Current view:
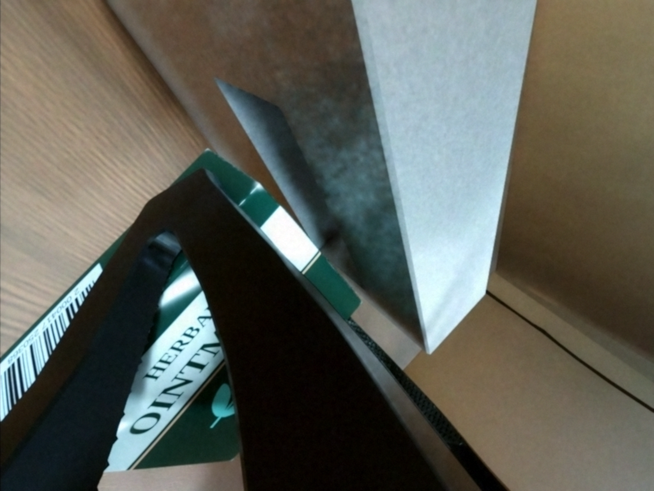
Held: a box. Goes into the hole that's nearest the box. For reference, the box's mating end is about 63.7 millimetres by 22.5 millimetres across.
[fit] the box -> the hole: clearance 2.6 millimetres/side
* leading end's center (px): [302, 238]
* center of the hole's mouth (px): [306, 207]
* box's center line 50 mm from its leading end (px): [175, 385]
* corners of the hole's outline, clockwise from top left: [211, 75], [281, 107], [367, 293], [317, 250]
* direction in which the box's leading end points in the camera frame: [0.65, -0.75, 0.13]
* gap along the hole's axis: 6.1 mm
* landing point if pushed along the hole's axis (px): [318, 224]

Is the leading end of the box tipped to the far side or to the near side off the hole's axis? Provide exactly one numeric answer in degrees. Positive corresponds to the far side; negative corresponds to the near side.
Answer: -3

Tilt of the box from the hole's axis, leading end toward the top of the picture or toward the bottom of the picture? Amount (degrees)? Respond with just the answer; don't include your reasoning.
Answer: up, 7°

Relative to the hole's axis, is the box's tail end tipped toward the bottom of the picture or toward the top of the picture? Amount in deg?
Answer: down, 7°

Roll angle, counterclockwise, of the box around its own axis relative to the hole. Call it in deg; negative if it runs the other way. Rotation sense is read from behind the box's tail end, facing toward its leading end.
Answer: 0

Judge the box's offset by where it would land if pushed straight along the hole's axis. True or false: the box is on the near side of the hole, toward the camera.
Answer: False

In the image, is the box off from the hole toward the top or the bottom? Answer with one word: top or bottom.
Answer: bottom

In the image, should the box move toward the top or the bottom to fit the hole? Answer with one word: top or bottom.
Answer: top
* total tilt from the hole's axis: 8°
